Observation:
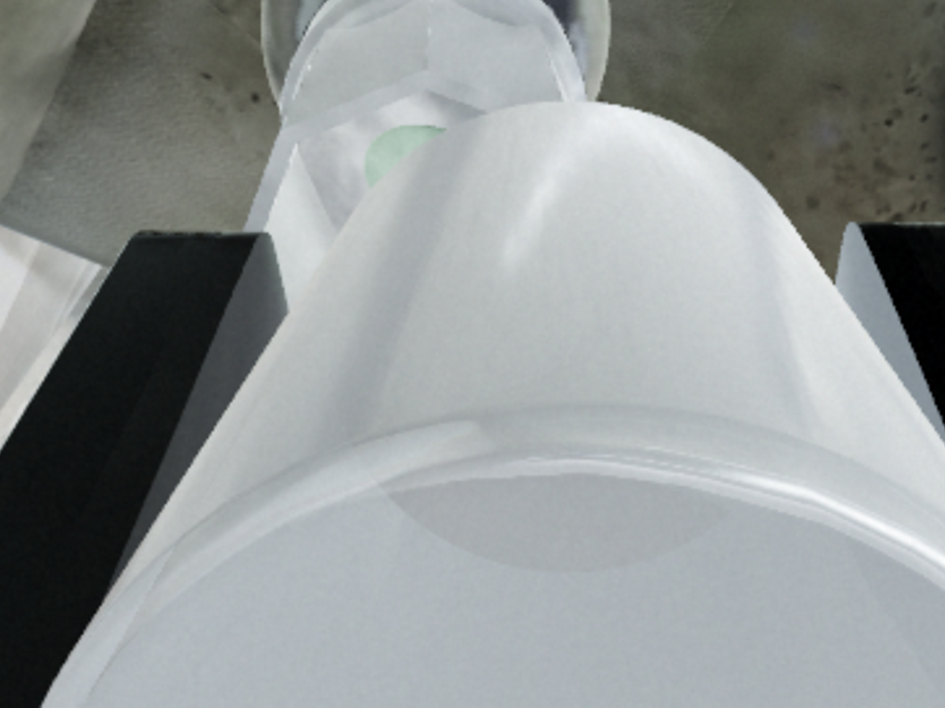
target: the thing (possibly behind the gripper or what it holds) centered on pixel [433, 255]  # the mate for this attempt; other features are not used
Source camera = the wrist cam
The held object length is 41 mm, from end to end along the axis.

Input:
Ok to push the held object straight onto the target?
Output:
No. Tilt the held object's tail end 6 degrees right and 10 degrees to the far side, pivoting on its leading end. Shift the held object 9.2 mm left and 3.3 mm to the near side. Then slide it straight on.

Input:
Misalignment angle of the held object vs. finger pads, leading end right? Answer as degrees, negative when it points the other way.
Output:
0
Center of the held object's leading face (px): (567, 352)
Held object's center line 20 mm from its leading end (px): (569, 529)
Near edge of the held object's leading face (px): (553, 101)
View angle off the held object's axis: 25 degrees
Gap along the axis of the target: 9.8 mm
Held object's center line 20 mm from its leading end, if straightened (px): (613, 588)
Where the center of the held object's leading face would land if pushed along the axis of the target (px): (553, 280)
